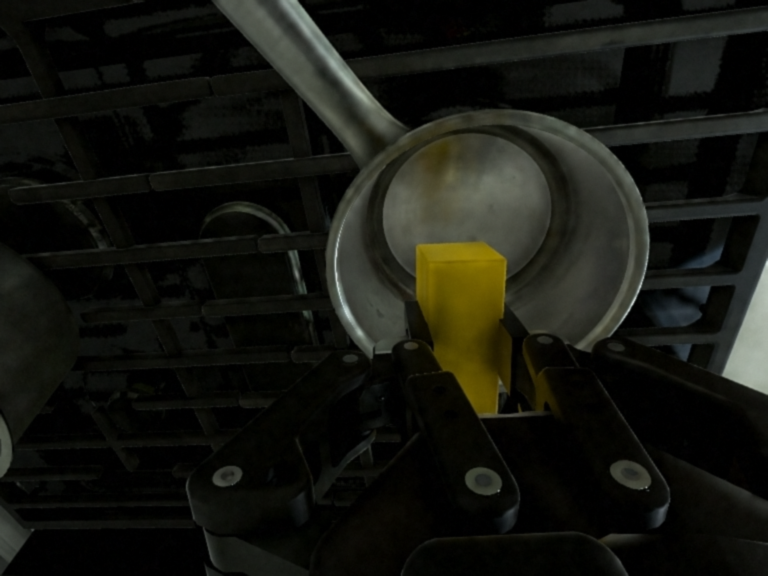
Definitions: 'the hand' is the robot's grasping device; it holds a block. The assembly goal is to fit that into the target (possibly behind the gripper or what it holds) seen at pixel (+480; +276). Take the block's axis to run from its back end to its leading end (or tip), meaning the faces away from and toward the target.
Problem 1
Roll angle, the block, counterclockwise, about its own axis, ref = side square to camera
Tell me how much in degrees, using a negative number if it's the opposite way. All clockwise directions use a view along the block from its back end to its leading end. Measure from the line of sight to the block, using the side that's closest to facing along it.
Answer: -25
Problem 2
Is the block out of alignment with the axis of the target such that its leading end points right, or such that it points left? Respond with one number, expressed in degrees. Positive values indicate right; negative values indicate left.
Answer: -10
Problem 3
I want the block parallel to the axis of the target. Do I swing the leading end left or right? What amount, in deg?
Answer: 10° right
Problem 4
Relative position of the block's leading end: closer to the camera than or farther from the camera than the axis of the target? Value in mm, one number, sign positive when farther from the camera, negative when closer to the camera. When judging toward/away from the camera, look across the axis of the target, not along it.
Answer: 0.7
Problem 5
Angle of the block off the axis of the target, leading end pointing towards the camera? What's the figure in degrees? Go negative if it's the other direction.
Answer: -11
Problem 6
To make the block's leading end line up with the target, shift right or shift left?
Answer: Right
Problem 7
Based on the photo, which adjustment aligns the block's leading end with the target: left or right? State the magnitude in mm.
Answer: 18.6 mm right
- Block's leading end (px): (448, 332)
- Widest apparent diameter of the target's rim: 302 px
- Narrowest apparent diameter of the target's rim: 257 px
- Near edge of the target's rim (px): (457, 126)
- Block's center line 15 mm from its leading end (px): (456, 348)
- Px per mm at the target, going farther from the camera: 1.7
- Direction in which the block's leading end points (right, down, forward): [-0.06, -0.31, 0.95]
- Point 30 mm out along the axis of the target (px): (489, 310)
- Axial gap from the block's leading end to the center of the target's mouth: 39.5 mm
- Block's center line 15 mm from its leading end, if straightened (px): (450, 355)
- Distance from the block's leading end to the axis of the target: 18.6 mm
